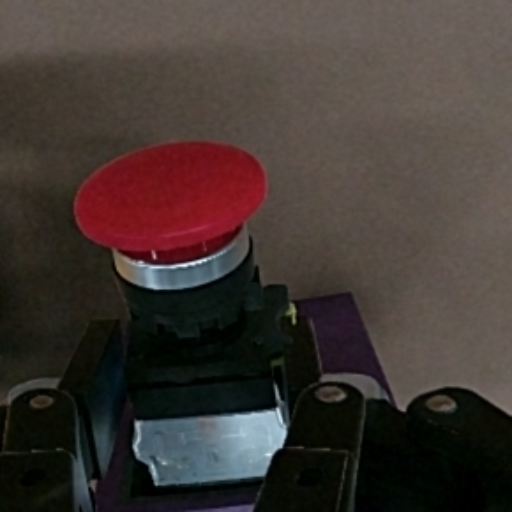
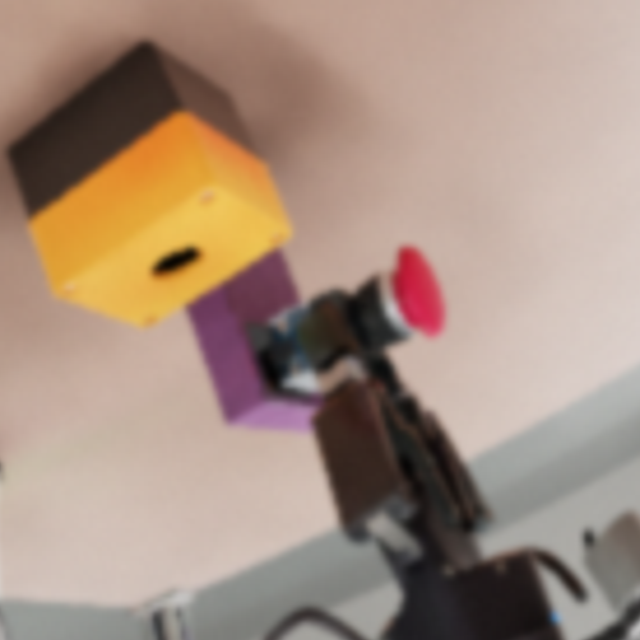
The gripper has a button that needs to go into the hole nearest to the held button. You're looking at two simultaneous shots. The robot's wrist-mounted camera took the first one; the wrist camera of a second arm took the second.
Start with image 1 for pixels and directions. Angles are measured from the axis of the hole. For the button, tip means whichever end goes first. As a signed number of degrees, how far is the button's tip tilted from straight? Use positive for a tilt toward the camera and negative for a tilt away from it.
-6°
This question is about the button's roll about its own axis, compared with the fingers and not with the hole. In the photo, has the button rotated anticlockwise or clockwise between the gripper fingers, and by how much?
It has rotated 2° anticlockwise between the fingers.
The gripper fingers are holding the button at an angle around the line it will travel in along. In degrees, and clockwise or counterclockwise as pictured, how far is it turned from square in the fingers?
2 degrees, counterclockwise
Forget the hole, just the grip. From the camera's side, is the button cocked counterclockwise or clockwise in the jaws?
counterclockwise
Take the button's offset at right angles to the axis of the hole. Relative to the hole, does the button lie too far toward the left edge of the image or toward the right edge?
It lies too far toward the right edge.
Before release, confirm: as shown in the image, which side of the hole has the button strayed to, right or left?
Right
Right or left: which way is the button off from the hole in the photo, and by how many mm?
Right, 4.4 mm
